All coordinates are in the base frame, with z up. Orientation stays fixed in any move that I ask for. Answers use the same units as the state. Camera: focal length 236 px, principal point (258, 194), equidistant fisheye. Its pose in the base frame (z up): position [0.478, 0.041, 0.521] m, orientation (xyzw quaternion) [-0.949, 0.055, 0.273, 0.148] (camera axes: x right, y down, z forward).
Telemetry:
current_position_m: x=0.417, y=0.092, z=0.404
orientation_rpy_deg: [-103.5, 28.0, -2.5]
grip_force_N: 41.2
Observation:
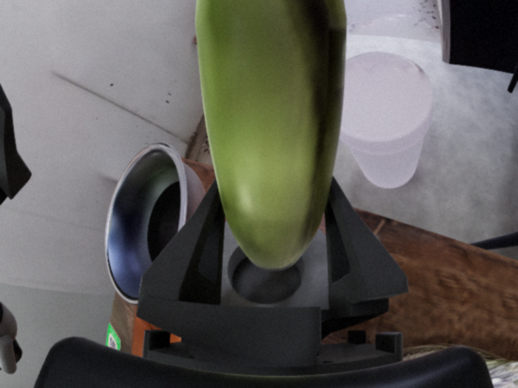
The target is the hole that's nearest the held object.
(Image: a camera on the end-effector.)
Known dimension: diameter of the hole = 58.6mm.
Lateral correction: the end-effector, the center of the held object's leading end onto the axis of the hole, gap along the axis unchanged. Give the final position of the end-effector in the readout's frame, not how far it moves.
x=0.415, y=0.077, z=0.414
